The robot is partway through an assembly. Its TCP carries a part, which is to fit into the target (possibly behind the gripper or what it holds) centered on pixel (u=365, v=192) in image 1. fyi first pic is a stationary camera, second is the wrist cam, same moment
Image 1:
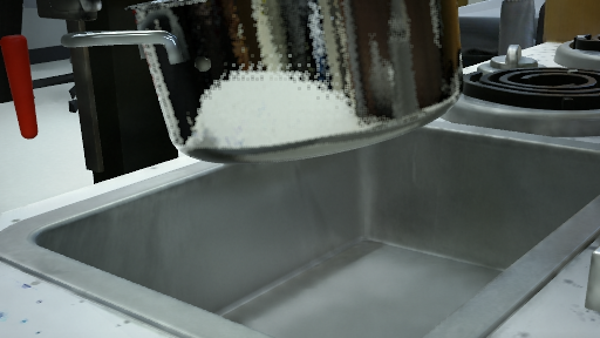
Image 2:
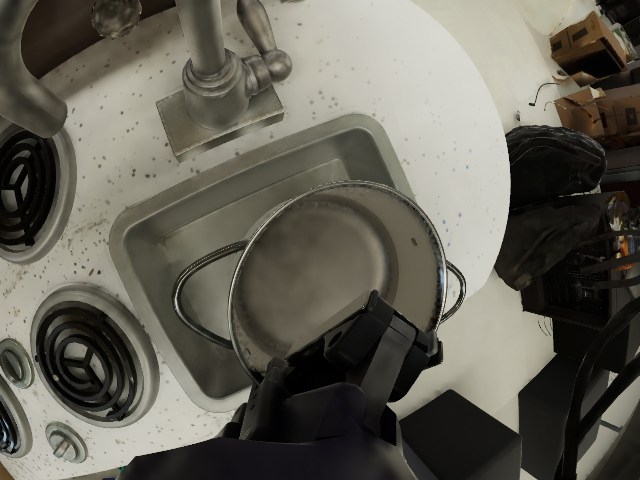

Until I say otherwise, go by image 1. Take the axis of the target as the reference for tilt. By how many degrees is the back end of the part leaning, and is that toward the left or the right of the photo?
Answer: 9°, toward the left.
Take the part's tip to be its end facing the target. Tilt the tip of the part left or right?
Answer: Left
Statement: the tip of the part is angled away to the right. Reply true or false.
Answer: true
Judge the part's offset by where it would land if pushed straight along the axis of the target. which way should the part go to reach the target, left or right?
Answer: right
